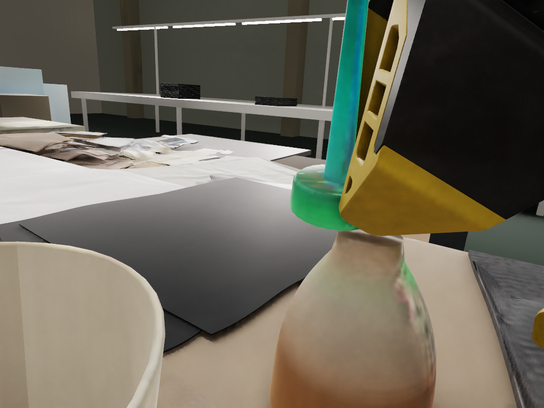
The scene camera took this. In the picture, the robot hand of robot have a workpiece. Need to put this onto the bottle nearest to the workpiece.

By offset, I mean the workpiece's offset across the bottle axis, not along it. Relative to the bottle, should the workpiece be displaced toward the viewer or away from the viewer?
Away from the viewer

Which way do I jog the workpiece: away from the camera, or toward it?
away

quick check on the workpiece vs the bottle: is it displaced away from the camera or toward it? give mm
toward the camera, 6 mm

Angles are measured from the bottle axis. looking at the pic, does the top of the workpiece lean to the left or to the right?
right

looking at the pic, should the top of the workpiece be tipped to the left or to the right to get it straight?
left

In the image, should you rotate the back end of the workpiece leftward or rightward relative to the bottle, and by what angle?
Leftward, 2°

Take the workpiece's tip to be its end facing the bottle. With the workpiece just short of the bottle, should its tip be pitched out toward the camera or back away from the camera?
Out toward the camera

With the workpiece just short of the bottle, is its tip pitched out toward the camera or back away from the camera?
Back away from the camera

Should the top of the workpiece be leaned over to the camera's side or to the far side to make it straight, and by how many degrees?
To the far side, 9 degrees.

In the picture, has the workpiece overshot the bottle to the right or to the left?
It has overshot to the left.

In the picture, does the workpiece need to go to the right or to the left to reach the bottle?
It needs to go to the right.
